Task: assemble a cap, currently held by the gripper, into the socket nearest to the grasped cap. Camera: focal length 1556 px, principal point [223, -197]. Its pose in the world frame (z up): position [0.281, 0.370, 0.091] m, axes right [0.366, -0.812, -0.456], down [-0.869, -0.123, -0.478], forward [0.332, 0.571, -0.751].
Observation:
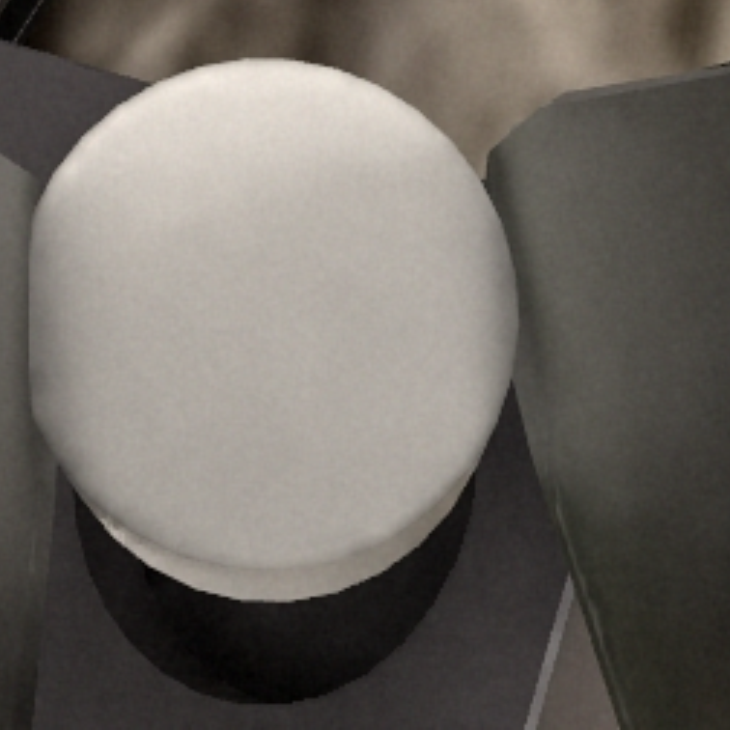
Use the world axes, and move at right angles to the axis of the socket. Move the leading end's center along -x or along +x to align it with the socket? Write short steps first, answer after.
Move toward the bottom of the picture ≈ 5.8 mm, along [-1.00, 0.01, 0.00]
Move to the far side ≈ 4.3 mm, along [0.01, 1.00, 0.00]
x: 5.8 × -1.0 + 4.3 × 0.01 = -5.8 mm
So: -x

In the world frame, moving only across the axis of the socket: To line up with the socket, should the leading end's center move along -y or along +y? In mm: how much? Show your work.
Move toward the bottom of the picture ≈ 5.8 mm, along [-1.00, 0.01, 0.00]
Move to the far side ≈ 4.3 mm, along [0.01, 1.00, 0.00]
y: 5.8 × 0.01 + 4.3 × 1.0 = 4.4 mm
So: 4.4 mm +y

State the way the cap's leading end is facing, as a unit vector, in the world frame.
[-0.18, 0.37, -0.91]

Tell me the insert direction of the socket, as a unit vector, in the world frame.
[0.00, 0.00, -1.00]

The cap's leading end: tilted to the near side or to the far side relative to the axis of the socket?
Far side

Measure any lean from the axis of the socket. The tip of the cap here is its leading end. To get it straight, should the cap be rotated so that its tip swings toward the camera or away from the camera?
Toward the camera

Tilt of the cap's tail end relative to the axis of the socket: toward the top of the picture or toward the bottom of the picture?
Up

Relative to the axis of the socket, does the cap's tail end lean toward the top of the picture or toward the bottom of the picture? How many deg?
11° up

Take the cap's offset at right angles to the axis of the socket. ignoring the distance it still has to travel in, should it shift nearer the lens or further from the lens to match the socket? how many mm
further from the lens, 4.3 mm

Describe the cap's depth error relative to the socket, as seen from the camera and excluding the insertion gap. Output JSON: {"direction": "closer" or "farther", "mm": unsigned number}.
{"direction": "closer", "mm": 4.3}

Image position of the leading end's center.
[268, 353]

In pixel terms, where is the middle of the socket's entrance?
[263, 447]

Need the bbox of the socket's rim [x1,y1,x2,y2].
[74, 225, 477, 704]

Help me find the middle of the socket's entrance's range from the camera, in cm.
12.3 cm

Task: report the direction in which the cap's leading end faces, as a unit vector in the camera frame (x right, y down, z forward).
[0.04, 0.55, 0.83]

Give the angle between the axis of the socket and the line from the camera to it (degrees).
27

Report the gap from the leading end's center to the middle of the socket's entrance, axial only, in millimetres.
12.4

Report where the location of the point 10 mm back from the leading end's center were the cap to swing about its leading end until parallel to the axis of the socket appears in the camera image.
[198, 319]

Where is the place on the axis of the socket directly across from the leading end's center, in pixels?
[183, 416]

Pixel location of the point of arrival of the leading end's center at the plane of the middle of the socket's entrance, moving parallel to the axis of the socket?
[342, 389]
